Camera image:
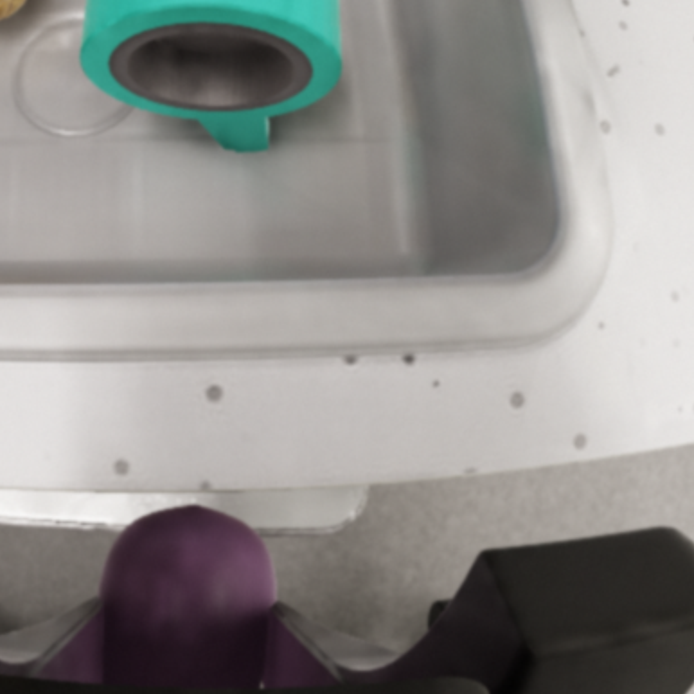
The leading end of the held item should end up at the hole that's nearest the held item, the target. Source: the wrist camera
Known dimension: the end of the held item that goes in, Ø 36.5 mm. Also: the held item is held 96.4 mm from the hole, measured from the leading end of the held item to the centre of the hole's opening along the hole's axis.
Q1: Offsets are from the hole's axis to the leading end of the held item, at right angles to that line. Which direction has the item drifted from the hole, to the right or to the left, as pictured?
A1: It has drifted to the right.

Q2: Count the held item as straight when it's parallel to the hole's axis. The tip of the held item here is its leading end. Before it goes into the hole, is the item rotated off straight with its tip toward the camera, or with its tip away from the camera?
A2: It's rotated with its tip away from the camera.

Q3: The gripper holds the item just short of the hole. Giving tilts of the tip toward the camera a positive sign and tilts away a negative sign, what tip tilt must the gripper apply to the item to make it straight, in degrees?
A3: +2°

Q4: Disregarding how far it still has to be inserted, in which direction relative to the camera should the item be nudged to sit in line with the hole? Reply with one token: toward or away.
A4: toward

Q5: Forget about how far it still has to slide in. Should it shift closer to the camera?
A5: Yes

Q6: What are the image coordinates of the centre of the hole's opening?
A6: [210, 72]

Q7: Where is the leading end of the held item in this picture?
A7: [195, 504]

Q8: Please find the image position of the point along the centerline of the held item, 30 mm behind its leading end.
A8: [183, 638]

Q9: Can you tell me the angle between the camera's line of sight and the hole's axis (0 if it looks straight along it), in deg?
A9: 64°

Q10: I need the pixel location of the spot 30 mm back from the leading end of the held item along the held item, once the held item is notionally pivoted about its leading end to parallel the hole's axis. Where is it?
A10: [185, 637]

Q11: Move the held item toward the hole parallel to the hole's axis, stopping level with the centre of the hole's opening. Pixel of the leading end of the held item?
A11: [218, 76]
